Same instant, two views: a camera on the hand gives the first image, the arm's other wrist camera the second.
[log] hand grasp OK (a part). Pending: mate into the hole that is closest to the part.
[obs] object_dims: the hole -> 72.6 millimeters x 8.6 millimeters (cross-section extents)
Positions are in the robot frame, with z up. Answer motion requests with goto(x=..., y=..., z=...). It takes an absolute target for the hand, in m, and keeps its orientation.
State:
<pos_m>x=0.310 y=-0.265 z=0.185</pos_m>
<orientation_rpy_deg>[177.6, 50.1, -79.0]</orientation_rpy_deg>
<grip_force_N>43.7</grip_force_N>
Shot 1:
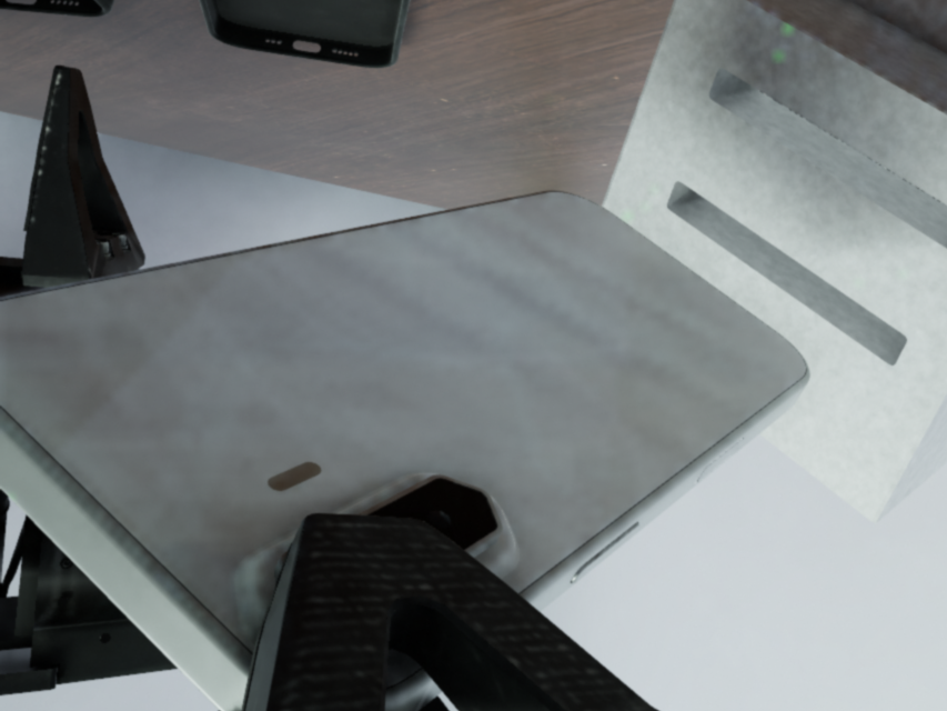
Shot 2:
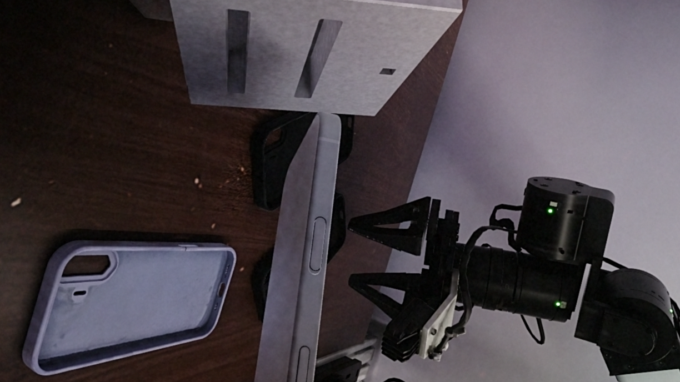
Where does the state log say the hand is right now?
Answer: x=0.310 y=-0.265 z=0.185

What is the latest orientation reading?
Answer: [177.6, 50.1, -79.0]
